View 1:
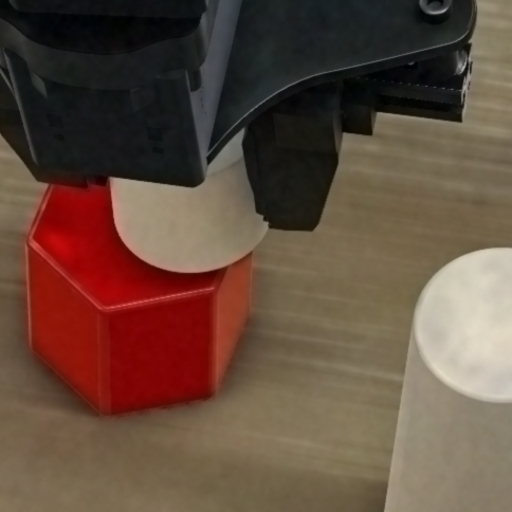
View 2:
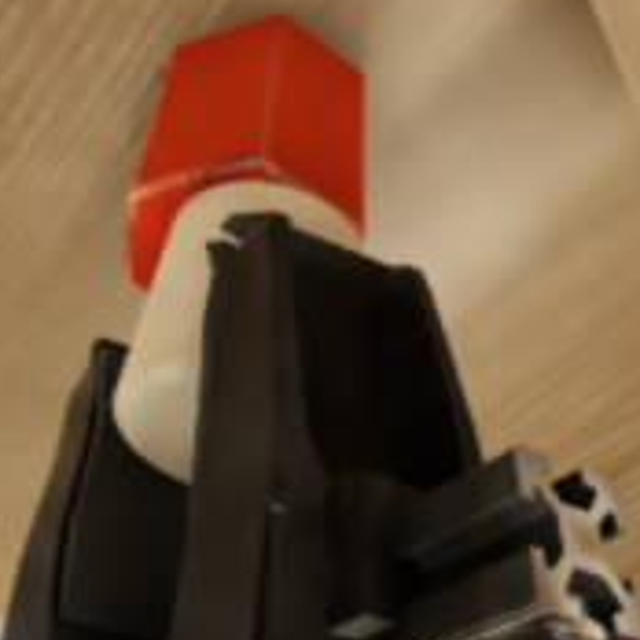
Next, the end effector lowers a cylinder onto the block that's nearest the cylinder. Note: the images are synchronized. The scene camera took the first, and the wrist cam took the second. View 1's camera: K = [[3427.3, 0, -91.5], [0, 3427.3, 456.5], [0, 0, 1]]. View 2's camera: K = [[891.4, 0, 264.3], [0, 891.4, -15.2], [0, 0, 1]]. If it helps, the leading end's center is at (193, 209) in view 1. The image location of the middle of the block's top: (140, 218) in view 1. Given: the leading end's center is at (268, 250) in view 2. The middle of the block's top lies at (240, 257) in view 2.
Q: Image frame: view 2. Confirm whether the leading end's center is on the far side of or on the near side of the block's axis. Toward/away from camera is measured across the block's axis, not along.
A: Near side

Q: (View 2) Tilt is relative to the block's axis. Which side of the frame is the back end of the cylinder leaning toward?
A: Left

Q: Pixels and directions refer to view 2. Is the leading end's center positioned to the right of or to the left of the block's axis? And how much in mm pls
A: 4.2 mm right

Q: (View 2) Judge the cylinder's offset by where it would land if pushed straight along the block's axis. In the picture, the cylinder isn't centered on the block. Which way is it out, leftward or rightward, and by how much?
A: Rightward, 4.2 mm
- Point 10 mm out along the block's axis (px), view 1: (139, 189)
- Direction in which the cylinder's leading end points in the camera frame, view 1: [0.13, 0.54, 0.83]
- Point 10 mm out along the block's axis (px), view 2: (232, 309)
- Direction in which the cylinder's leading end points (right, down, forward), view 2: [0.18, -0.54, 0.82]
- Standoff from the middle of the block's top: 5.8 mm
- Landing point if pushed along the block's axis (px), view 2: (271, 220)
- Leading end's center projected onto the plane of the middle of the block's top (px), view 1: (193, 226)

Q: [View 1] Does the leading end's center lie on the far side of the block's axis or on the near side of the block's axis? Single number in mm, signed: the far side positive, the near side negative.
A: -1.9
